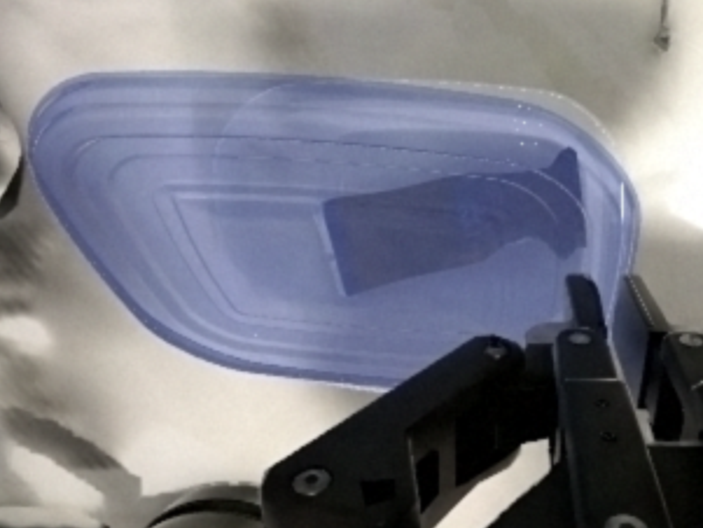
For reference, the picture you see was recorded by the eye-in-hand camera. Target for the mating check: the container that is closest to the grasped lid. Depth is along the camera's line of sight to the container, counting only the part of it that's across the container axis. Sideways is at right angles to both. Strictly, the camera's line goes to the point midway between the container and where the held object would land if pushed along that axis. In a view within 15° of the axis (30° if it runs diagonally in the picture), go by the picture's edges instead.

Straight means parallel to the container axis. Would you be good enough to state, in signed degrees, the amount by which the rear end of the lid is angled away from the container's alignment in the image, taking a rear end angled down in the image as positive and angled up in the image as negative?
+32°
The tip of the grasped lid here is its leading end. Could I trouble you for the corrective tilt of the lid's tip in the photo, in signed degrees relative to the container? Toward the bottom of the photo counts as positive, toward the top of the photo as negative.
+32°
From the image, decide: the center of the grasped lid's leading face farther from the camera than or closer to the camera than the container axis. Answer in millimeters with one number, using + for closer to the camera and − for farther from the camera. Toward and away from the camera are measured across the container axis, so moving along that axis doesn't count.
-3.4
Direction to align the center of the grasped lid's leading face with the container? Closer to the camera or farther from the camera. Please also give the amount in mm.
3.4 mm closer
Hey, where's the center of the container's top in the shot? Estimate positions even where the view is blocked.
(410, 250)
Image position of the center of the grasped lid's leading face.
(353, 266)
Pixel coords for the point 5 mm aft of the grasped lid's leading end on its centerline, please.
(349, 279)
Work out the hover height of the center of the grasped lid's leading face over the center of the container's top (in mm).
40.5
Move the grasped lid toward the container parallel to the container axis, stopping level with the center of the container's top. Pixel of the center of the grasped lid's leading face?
(397, 244)
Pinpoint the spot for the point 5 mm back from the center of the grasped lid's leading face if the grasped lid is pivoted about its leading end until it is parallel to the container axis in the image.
(346, 270)
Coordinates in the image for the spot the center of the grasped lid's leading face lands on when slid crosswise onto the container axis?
(369, 273)
